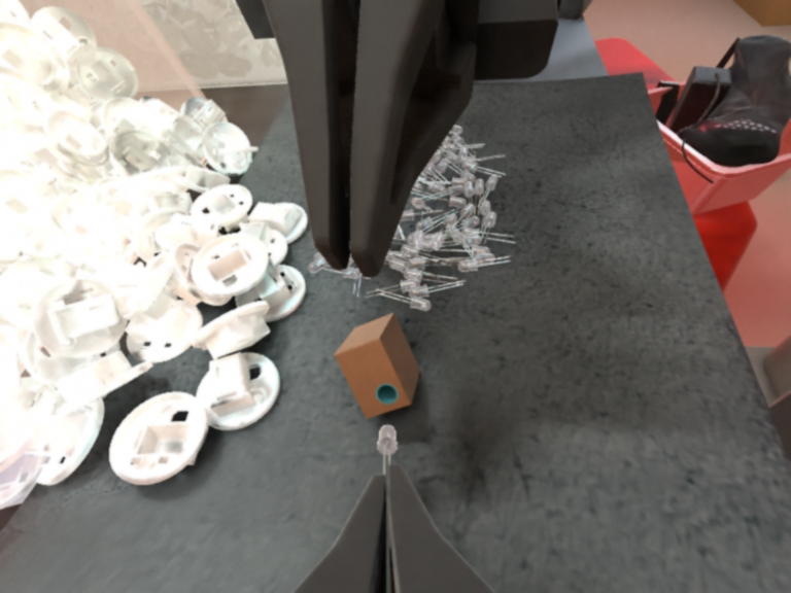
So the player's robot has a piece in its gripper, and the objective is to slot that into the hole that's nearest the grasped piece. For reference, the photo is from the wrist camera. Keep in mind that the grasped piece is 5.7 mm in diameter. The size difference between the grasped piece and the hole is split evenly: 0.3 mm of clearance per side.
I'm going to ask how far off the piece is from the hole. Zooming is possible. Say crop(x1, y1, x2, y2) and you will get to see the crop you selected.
crop(330, 370, 490, 530)
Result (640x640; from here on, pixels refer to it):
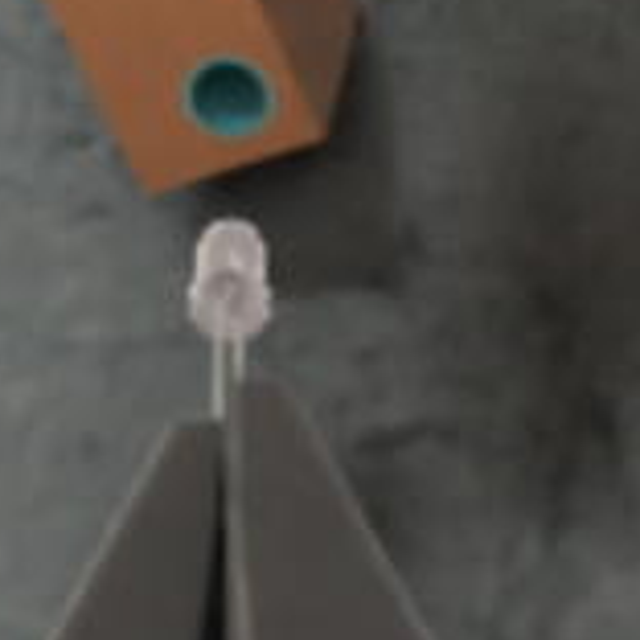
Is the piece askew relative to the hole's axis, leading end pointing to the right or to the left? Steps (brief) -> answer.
Leading end at (231, 235)
20 mm back along its center line: (224, 418)
If it were straight, that would be at (173, 413)
The difference has a component of 50.4 px to the right
At about 15.92 px/mm, that's 50.4 / 15.92 = 3.2 mm
Its rear end leans asin(3.2 / 20) = 9° that way, so its leading end points to the left
So: Left
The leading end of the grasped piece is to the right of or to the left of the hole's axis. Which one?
Right
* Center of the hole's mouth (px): (228, 97)
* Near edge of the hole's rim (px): (240, 64)
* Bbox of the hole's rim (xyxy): [191, 63, 266, 131]
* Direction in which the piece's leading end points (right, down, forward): [0.01, -0.28, 0.96]
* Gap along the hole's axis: 14.5 mm
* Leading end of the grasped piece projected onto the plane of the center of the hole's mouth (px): (264, 137)
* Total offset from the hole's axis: 4.5 mm
